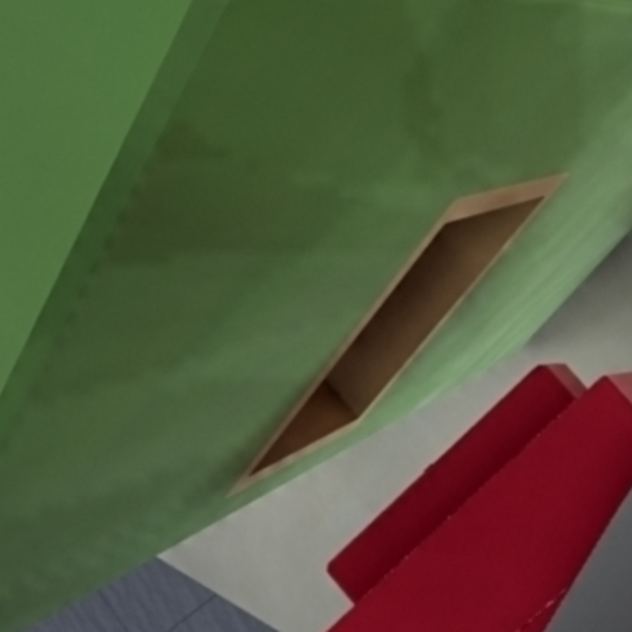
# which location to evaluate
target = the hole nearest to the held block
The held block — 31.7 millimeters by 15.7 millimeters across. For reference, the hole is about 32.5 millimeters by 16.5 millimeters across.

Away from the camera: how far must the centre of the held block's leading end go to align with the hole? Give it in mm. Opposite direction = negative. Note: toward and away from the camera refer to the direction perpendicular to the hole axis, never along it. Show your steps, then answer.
Leading end at [443, 461], hole at [393, 339]
Gap along the axis ≈ 11.4 mm
Pushed straight in, it lands at [352, 359]
Its miss has a component of 11.1 px towards the camera
Scale that way ≈ 2.83 px/mm
Offset = 11.1 / 2.83 = 3.9 mm
=> 3.9
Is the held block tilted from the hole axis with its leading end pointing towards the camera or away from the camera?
Away
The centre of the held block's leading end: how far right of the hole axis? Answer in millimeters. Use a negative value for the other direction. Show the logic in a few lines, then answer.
Leading end at [443, 461], hole at [393, 339]
Gap along the axis ≈ 11.4 mm
Pushed straight in, it lands at [352, 359]
Its miss has a component of 43.7 px left
Scale that way ≈ 11.77 px/mm
Offset = 43.7 / 11.77 = 3.7 mm
=> -3.7
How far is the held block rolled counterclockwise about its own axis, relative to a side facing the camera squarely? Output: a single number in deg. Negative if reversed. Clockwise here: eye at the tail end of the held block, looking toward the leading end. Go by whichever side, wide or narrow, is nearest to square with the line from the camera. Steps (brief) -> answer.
Across its leading end, its midline runs from [342, 557] to [552, 359]
Square to the camera, that would run from [326, 563] to [557, 364]
So it's rolled about 19° counterclockwise
=> 19
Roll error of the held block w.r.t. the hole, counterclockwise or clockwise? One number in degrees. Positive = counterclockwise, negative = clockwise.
-20
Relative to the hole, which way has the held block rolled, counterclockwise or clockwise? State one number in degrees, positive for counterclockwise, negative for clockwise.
-20
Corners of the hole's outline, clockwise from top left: [444, 222], [545, 195], [358, 419], [246, 478]
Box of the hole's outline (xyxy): [246, 195, 545, 478]
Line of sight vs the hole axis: 77 degrees
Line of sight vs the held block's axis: 82 degrees
